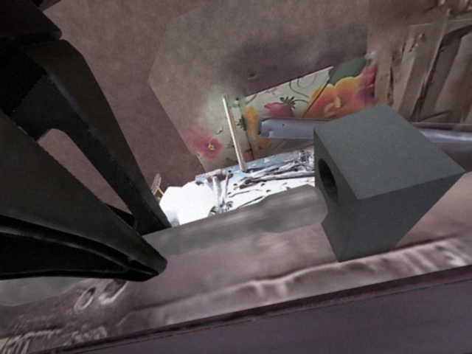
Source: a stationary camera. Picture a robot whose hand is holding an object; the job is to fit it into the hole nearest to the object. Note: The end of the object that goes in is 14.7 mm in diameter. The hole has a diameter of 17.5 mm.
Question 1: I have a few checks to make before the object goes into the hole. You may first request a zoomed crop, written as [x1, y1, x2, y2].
[210, 90, 430, 310]
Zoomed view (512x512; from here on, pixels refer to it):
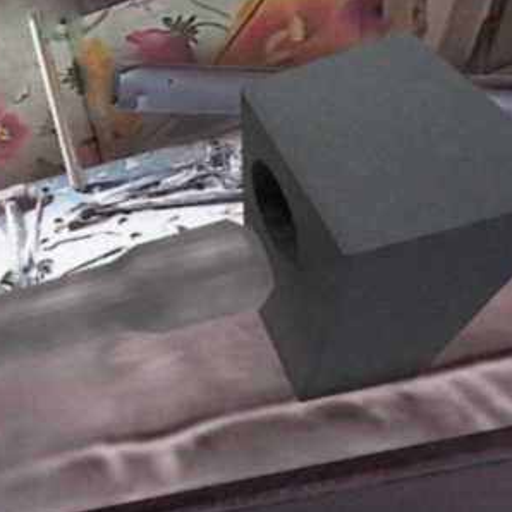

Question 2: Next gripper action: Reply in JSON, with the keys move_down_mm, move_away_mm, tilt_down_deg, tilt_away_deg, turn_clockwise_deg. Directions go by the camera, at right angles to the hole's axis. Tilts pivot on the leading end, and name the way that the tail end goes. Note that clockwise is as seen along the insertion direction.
{"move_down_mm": -6.5, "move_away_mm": 0.8, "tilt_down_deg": 0, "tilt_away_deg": 0, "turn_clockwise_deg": 0}

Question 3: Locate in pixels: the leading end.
(260, 258)

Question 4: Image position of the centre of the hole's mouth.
(273, 211)

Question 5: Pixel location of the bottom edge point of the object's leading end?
(274, 296)

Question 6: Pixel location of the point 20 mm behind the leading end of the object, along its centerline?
(138, 291)

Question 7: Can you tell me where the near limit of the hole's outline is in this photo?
(288, 204)

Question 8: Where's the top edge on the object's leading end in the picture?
(246, 220)

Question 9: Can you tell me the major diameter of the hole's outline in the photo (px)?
111

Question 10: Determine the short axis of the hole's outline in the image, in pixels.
29

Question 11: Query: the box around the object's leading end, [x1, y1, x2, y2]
[245, 220, 277, 296]

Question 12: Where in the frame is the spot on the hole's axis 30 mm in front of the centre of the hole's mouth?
(95, 262)

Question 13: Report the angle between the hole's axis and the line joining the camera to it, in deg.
76

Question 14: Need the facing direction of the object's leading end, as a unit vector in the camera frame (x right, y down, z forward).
[0.94, -0.30, -0.17]

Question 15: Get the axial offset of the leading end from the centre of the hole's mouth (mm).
4.4

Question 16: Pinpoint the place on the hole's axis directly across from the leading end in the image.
(245, 219)

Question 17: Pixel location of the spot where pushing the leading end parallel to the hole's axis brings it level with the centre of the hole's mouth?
(289, 250)
